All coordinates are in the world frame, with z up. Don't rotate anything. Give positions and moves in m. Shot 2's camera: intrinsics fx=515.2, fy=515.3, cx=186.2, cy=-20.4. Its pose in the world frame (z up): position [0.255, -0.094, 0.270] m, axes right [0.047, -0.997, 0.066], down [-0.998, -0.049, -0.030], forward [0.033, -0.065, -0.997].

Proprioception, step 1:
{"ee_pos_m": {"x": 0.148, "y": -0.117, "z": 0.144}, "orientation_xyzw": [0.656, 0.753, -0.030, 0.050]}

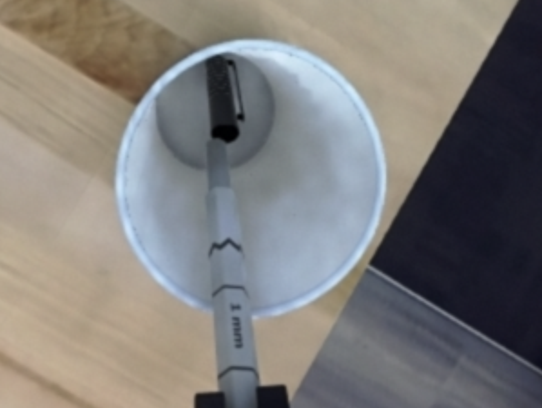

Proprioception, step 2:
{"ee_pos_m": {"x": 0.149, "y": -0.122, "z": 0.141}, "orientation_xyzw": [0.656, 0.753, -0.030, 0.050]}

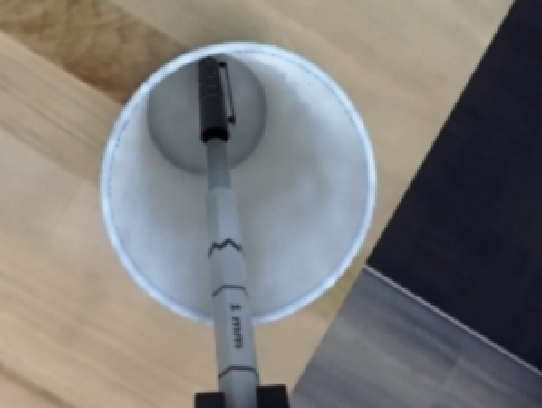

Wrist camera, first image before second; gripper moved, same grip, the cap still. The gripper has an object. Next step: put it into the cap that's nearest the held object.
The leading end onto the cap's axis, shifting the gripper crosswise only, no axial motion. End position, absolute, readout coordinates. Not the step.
{"x": 0.151, "y": -0.122, "z": 0.143}
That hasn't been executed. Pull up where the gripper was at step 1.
{"x": 0.148, "y": -0.117, "z": 0.144}
